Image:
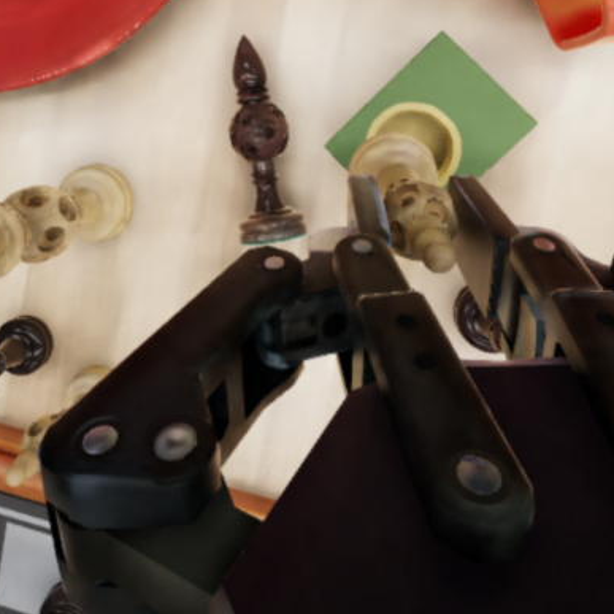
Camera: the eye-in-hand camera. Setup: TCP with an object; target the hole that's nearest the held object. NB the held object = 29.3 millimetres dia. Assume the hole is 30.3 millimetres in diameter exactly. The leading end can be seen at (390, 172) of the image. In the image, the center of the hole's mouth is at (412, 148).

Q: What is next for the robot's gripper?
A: Tilt the object's back end 8° to the left and 13° toward the top of the picture, pivoting on its leading end. Move the object 9.0 mm to the right and 6.8 mm toward the top of the picture. Then guide it straight in.

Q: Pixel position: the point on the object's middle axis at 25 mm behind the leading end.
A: (405, 199)

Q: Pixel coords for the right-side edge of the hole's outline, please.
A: (453, 149)

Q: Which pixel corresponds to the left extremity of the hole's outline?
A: (372, 148)

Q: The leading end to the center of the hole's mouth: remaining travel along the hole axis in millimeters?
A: Hard to tell when looking along the axis: probably 9 to 33 mm. A side view would help.

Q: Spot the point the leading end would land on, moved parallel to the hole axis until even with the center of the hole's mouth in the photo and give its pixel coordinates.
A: (388, 166)

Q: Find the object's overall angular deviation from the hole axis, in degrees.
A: 16
